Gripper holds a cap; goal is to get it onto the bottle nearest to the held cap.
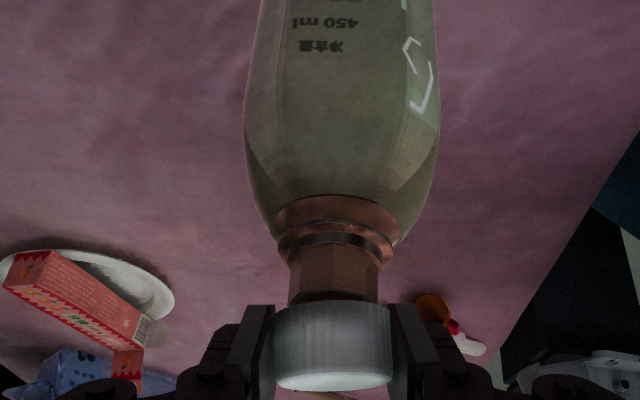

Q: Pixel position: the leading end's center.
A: (332,315)

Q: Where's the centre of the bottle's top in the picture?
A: (332,307)

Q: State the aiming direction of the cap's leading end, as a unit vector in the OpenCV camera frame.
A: [-0.03, -0.91, 0.42]

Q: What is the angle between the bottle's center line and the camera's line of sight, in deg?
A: 66 degrees

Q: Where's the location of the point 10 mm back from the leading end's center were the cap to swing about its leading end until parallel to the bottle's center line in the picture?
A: (330,354)

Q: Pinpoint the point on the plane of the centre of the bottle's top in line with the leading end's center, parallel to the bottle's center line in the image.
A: (333,296)

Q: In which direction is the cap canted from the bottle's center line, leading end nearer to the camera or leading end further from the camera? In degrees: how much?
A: Nearer, 9 degrees

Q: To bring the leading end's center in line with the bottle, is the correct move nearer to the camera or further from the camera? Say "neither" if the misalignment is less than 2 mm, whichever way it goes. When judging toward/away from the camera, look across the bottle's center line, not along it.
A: Further

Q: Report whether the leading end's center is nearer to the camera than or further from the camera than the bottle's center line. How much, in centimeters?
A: Nearer, 0.70 cm

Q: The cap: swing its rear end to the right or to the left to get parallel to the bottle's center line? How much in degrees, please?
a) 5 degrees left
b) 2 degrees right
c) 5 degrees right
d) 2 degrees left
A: a
